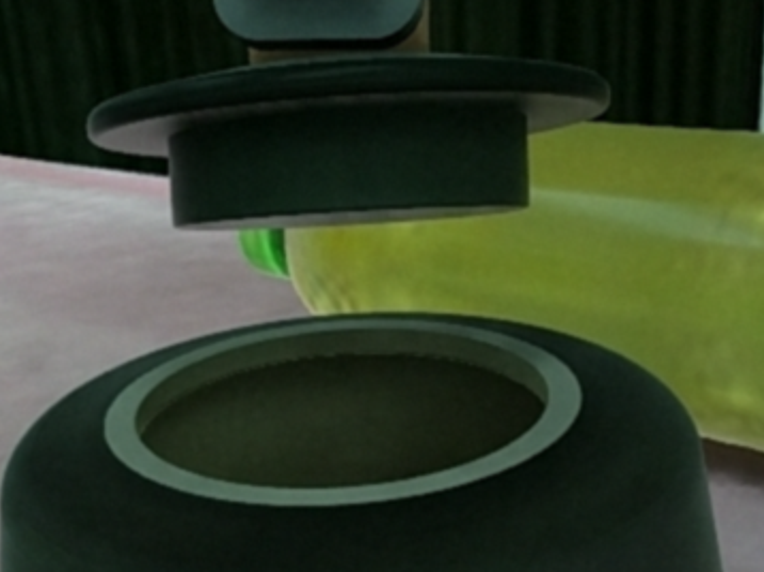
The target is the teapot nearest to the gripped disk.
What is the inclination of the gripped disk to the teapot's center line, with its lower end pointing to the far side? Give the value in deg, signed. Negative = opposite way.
-16
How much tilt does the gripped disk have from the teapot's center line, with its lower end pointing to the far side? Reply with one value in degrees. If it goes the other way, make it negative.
-16
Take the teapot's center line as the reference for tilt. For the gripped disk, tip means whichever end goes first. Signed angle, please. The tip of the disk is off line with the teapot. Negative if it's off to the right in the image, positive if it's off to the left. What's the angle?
2°
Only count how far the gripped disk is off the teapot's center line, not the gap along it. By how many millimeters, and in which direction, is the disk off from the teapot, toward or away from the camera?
3 mm away from the camera
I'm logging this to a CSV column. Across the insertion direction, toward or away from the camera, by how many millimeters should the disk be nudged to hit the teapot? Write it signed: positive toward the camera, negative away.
3
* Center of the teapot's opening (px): [338, 394]
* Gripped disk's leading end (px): [349, 219]
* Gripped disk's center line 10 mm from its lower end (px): [345, 134]
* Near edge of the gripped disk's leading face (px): [352, 211]
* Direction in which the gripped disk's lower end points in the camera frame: [0.05, 0.99, 0.10]
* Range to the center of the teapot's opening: 14.4 cm
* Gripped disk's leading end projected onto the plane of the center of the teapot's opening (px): [360, 384]
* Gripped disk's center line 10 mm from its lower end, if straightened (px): [343, 134]
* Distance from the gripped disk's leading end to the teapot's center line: 4 mm
